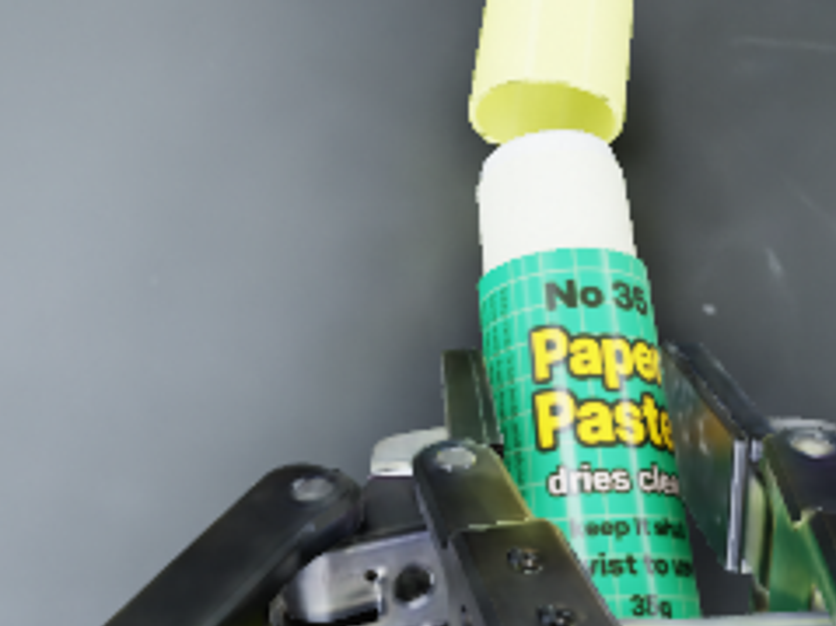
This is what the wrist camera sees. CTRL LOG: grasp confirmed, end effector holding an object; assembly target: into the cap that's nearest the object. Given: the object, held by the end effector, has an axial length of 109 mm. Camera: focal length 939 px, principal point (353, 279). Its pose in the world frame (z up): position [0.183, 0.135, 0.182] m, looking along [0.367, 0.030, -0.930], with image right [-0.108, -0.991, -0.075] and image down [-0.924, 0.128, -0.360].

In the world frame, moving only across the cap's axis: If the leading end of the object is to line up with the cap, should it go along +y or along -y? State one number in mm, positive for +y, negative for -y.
1

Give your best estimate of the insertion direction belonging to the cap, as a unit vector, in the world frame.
[0.96, -0.28, 0.00]

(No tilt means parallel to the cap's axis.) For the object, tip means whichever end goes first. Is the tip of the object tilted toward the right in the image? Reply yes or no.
no

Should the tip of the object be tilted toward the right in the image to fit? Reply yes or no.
yes

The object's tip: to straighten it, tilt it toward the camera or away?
Toward, by 1.5°.

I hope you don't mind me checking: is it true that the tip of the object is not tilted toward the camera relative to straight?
Yes

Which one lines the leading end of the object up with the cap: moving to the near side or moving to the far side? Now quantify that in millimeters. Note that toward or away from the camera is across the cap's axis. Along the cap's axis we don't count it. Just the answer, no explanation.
5 mm to the far side

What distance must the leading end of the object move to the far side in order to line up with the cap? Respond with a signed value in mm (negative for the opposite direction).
5

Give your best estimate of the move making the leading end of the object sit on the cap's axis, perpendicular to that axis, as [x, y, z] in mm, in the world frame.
[0.4, 1.1, -4.6]

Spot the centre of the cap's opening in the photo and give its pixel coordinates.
(544, 120)

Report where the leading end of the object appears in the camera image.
(546, 163)

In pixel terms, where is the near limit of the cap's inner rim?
(548, 82)

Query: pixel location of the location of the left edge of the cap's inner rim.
(475, 114)

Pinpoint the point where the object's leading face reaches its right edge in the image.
(612, 158)

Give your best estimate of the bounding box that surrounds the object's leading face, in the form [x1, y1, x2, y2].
[481, 128, 612, 194]

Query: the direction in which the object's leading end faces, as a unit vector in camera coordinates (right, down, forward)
[-0.02, -0.92, 0.39]

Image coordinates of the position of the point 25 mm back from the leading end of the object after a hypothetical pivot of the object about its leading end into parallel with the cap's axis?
(532, 284)

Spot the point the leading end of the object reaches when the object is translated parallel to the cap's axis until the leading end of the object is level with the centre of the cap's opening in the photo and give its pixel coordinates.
(553, 109)

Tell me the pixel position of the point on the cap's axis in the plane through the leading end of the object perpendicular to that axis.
(537, 173)
